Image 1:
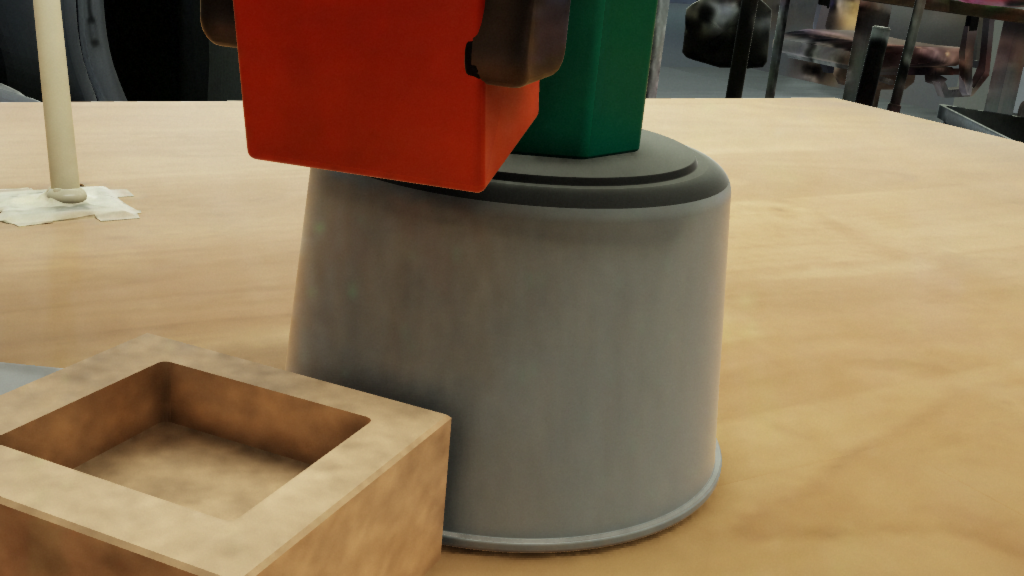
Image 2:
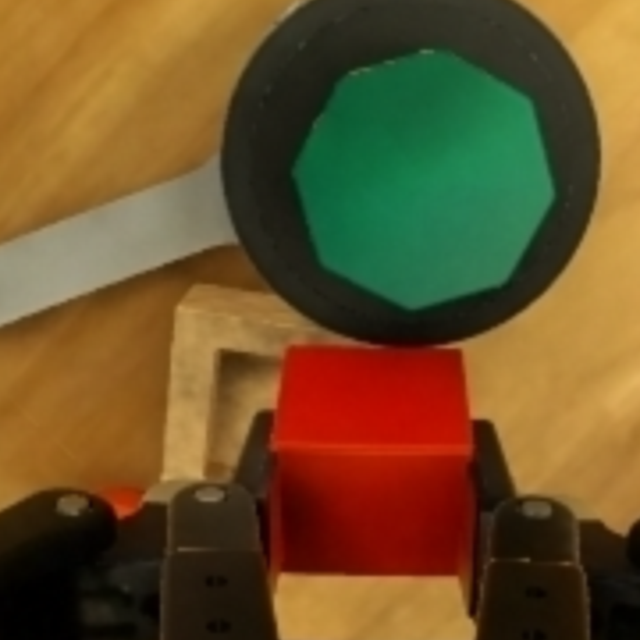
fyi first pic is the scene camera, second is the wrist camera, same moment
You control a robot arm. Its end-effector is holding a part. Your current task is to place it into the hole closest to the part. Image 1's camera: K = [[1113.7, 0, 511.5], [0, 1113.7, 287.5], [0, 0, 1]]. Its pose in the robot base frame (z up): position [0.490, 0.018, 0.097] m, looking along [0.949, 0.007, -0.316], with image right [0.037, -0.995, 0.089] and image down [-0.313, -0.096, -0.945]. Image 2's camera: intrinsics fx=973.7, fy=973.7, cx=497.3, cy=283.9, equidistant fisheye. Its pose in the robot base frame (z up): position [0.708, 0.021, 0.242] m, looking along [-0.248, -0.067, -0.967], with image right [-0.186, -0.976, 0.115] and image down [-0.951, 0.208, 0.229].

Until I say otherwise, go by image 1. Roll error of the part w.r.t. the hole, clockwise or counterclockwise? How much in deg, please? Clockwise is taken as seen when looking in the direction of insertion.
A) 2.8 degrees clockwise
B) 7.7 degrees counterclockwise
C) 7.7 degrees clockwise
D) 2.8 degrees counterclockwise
B

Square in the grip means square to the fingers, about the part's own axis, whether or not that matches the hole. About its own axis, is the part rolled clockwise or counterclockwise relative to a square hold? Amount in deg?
Counterclockwise, 1.8 degrees

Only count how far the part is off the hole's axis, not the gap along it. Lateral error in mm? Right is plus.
27.4 mm

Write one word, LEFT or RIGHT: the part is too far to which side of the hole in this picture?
RIGHT

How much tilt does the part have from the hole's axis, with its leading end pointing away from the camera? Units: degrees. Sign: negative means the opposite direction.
+11.4

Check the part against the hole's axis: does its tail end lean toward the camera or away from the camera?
Toward

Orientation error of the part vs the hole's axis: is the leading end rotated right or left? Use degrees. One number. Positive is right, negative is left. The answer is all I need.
+5.6

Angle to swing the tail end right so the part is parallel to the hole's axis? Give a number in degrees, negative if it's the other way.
+5.6

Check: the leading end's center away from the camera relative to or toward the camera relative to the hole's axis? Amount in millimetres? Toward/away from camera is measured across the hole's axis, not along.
Away, 9.6 mm

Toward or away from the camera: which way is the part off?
Away from the camera

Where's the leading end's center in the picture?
(401,138)

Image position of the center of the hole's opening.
(192,429)

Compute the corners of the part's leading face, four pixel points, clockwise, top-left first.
(245,161), (334,89), (541,117), (482,197)

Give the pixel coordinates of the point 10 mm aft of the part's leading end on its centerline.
(399,70)

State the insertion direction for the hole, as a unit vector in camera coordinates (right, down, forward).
[-0.09, 0.94, 0.32]

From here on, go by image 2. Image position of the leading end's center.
(373,408)

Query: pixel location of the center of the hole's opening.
(287,426)

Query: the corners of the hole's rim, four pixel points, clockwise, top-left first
(215,346), (378,371), (358,502), (202,478)

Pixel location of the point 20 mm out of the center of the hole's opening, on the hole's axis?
(279,460)

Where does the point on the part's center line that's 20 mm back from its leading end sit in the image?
(372,470)

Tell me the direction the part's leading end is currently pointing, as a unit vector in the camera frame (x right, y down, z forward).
[-0.10, -0.44, 0.89]

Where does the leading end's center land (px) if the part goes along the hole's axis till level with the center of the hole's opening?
(374,346)

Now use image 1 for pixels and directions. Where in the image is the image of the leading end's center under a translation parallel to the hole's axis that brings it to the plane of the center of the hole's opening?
(385,402)
